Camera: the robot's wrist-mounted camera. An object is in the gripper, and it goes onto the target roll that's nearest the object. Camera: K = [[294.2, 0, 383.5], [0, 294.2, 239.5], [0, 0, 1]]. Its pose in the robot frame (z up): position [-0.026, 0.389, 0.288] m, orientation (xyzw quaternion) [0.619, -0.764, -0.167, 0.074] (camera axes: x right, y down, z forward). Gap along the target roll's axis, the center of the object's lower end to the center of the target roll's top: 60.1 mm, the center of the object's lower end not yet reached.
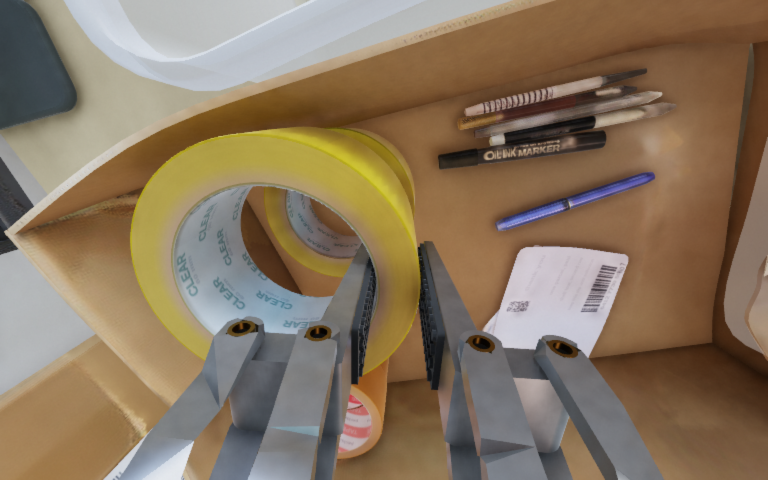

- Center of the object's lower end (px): (314, 232)
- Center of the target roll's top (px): (337, 209)
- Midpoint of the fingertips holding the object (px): (397, 261)
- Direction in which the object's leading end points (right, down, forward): [0.05, -0.39, 0.92]
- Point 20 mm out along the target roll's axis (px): (331, 216)
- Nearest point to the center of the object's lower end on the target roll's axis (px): (313, 234)
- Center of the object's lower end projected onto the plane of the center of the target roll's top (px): (338, 207)
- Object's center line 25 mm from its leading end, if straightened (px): (299, 247)
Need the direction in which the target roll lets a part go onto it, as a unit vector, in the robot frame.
[0.00, 0.00, -1.00]
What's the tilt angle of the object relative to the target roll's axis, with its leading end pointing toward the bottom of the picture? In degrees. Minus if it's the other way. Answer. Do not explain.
-3
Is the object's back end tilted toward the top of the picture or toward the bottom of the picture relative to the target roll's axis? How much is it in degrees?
3° down
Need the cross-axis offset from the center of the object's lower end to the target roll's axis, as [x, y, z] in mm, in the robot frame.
[-1.0, 0.8, 0.0]
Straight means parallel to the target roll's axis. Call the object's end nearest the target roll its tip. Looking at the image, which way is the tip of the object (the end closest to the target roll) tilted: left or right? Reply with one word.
left
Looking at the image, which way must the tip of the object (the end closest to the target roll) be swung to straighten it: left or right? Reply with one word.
right
